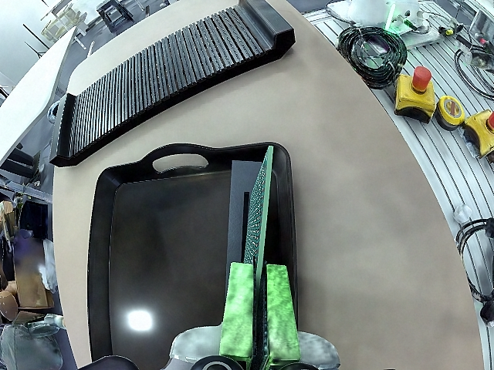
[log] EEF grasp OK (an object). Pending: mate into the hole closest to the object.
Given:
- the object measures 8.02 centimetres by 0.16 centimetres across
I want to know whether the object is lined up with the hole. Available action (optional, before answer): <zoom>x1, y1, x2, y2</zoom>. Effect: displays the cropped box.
<zoom>160, 110, 380, 330</zoom>
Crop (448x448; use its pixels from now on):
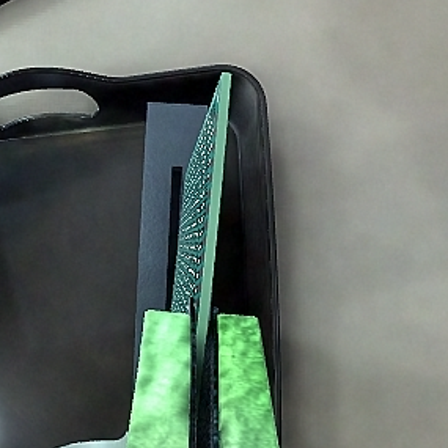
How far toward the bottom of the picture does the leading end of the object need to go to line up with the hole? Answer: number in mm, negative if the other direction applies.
-2.5
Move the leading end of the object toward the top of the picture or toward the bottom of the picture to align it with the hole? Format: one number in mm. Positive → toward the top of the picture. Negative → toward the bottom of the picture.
2.5
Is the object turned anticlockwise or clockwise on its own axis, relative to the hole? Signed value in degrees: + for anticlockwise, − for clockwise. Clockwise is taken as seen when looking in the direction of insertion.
-3.4
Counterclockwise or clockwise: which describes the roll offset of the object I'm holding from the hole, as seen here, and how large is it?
Clockwise, 3.4°.
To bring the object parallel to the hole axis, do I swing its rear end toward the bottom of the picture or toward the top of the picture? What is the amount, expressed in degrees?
up, 0.7°
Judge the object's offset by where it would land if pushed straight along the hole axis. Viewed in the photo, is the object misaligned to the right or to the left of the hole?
Right
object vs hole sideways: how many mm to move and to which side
1.5 mm, left
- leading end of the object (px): [176, 274]
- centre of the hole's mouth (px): [172, 268]
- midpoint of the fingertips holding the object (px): [195, 358]
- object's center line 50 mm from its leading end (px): [182, 284]
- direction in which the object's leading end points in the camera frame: [-0.04, 0.19, 0.98]
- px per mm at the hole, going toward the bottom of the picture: 2.5
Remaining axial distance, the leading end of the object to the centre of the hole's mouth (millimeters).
Hard to tell from nearly end-on: probably 0 to 14 mm. A side view would settle it.
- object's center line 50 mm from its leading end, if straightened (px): [185, 282]
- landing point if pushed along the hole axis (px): [176, 274]
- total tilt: 1.1°
